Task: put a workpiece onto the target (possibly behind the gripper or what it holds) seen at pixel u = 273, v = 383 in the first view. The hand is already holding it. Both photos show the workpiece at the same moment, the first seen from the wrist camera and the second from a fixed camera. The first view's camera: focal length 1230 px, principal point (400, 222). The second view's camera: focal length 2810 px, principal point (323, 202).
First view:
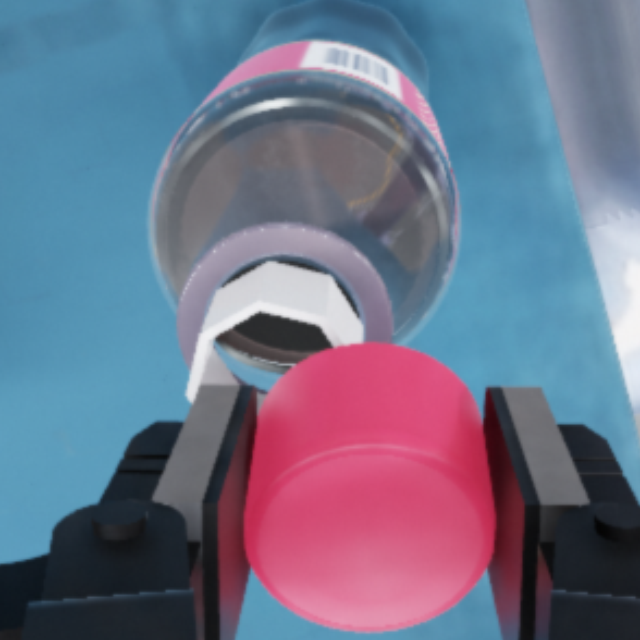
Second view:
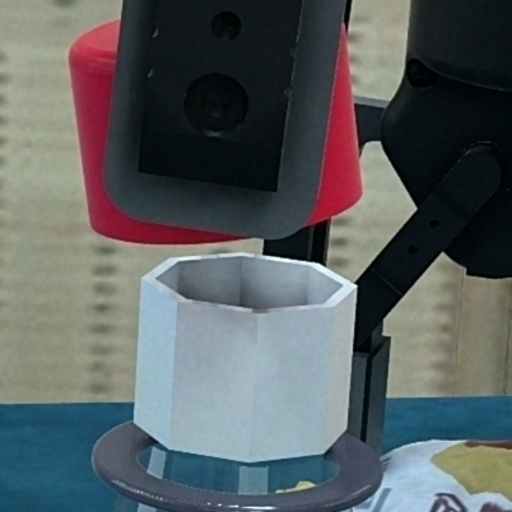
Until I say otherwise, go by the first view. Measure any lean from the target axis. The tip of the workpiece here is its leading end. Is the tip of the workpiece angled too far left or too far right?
Too far left

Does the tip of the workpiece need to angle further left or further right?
Further right

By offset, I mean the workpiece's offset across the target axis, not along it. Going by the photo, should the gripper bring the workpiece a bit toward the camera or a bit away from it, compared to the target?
A bit toward the camera, 0.9 mm.

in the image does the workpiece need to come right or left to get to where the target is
left

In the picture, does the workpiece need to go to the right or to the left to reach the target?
It needs to go to the left.

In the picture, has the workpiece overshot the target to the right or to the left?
It has overshot to the right.

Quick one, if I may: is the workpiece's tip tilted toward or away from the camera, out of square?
Toward

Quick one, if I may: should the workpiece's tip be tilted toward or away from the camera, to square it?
Away
